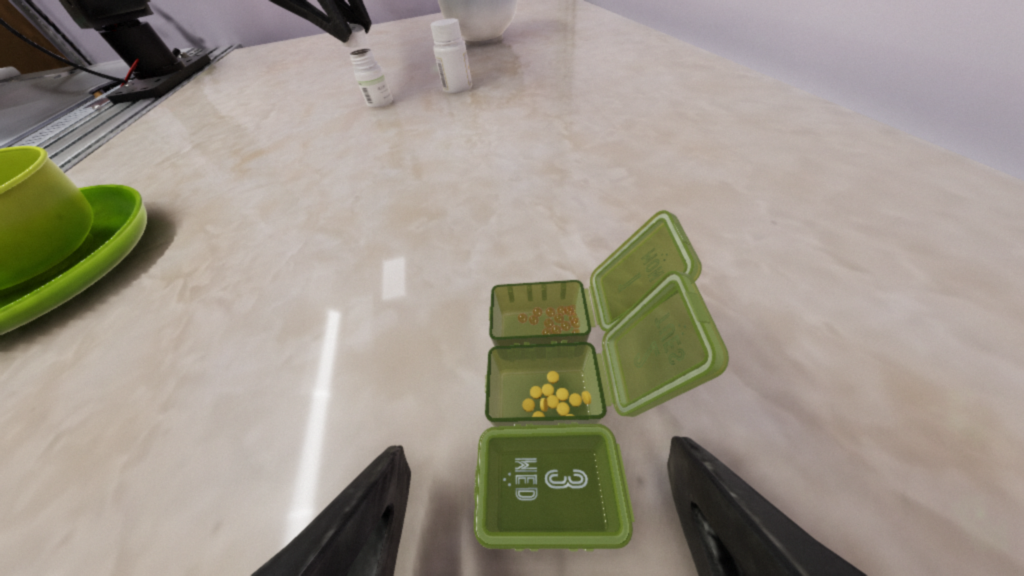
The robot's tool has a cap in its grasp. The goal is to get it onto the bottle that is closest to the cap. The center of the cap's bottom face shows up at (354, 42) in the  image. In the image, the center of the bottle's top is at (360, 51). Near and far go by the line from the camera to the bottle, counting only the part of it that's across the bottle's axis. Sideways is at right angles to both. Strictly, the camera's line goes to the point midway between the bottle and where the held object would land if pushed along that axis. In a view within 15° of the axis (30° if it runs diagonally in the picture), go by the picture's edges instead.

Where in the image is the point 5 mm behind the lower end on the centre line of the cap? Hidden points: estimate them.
(352, 36)
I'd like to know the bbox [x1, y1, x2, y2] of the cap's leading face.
[340, 37, 368, 47]
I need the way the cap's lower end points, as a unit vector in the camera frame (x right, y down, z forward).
[-0.06, 0.55, 0.83]
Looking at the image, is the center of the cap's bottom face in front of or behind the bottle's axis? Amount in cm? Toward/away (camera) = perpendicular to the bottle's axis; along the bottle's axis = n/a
Can't tell exactly from this view: somewhere between 0.80 cm in front and 0.90 cm behind. I'd look again from closer, or from another side.
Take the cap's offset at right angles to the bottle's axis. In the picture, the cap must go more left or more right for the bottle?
More right
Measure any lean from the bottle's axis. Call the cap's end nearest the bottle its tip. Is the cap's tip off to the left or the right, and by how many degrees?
The left, 6°
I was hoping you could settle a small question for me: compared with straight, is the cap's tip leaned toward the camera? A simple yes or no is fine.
No
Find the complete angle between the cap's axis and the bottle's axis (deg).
10°
